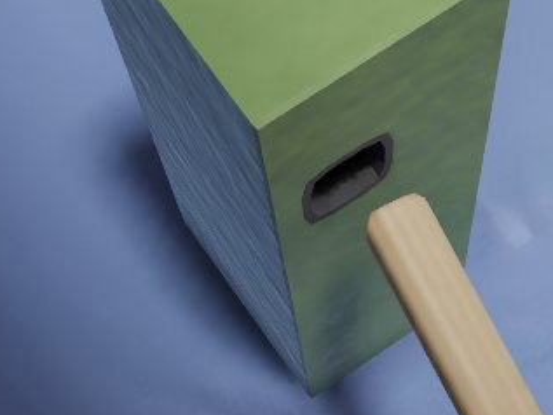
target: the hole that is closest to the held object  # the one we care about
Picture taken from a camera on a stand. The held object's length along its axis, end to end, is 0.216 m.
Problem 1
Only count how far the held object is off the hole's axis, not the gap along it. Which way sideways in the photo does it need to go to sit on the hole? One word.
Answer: left
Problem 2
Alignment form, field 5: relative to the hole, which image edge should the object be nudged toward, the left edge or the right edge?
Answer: Left edge
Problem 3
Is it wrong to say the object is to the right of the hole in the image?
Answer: No
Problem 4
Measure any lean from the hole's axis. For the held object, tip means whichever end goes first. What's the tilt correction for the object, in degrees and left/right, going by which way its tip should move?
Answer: 9° left
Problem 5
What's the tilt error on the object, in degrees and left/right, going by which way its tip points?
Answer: 9° right
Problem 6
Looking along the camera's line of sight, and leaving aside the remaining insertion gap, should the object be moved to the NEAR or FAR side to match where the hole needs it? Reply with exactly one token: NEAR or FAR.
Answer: FAR
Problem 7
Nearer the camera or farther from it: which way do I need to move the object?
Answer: Farther from it.
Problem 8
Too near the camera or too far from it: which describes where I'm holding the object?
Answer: Too near the camera.
